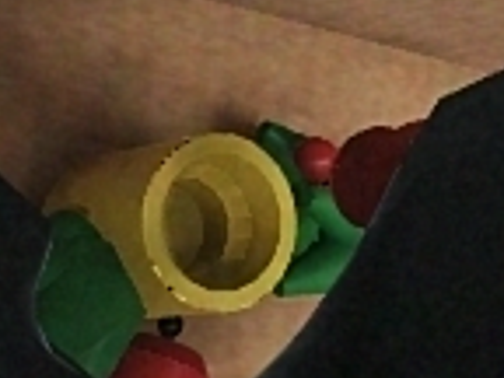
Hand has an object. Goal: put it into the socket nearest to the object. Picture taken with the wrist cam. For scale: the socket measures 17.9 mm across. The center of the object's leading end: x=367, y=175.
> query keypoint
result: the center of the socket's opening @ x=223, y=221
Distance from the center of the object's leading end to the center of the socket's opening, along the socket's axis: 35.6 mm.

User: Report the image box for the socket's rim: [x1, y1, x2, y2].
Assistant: [162, 153, 280, 291]
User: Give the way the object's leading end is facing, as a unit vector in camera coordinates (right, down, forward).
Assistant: [-0.70, -0.09, 0.71]
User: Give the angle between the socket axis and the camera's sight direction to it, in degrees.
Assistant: 34°
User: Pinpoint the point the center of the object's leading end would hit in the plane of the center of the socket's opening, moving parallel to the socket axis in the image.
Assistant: x=199, y=201
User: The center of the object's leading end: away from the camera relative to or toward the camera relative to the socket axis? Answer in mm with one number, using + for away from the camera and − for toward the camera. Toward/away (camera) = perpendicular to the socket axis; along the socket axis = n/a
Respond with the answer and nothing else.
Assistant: -3.3
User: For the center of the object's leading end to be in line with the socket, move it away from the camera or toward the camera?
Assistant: away
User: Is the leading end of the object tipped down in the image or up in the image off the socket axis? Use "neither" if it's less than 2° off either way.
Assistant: up
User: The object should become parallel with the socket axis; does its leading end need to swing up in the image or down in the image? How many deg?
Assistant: down, 14°
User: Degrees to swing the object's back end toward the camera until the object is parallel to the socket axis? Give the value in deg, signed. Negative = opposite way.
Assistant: -5
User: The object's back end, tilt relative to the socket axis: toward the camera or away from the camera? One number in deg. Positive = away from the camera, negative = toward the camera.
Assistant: -5
